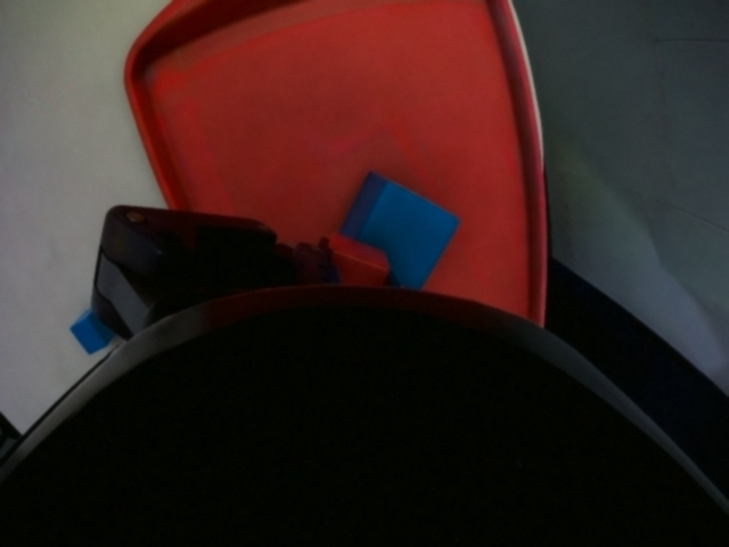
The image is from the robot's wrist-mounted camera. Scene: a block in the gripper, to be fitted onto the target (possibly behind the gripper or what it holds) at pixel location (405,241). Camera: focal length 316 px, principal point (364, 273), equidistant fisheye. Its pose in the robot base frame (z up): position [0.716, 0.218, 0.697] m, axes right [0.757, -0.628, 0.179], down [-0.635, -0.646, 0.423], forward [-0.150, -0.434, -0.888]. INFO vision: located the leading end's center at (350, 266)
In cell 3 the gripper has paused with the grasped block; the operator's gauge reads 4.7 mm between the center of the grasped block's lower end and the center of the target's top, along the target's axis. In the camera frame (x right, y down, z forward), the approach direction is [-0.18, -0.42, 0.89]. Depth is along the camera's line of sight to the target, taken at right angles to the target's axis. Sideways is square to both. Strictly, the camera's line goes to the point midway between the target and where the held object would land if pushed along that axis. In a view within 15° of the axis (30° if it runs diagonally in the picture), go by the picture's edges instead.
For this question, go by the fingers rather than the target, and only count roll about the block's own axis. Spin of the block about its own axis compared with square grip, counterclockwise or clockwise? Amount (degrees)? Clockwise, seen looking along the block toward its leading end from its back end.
8° counterclockwise

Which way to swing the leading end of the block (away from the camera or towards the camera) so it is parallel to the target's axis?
towards

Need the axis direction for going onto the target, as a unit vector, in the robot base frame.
[0.00, 0.00, -1.00]

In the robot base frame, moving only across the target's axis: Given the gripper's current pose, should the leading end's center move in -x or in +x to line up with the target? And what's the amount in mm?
30.8 mm +x

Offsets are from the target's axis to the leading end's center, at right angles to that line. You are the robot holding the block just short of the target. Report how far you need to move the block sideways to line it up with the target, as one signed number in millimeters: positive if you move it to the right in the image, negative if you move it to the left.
+32.5 mm

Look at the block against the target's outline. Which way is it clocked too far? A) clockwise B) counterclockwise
B

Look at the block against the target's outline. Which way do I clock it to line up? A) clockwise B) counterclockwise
A

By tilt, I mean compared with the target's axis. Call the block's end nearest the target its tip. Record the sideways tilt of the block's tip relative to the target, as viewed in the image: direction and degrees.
Right, 5°

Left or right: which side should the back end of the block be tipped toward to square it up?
Right

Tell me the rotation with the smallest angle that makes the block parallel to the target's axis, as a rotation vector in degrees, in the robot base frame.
[11, 4, 0]

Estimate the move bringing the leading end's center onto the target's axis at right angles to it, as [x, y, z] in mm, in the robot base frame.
[30.8, -12.0, 0.0]

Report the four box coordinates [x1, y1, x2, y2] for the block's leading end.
[315, 231, 386, 299]

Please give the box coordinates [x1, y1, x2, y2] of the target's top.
[345, 181, 462, 293]

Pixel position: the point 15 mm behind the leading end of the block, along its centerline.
(349, 276)

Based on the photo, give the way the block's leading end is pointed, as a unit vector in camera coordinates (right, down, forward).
[-0.01, -0.33, 0.94]

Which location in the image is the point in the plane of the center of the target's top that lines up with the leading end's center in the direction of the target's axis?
(349, 263)

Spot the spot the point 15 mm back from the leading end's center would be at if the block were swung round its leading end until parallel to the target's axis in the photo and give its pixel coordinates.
(354, 279)
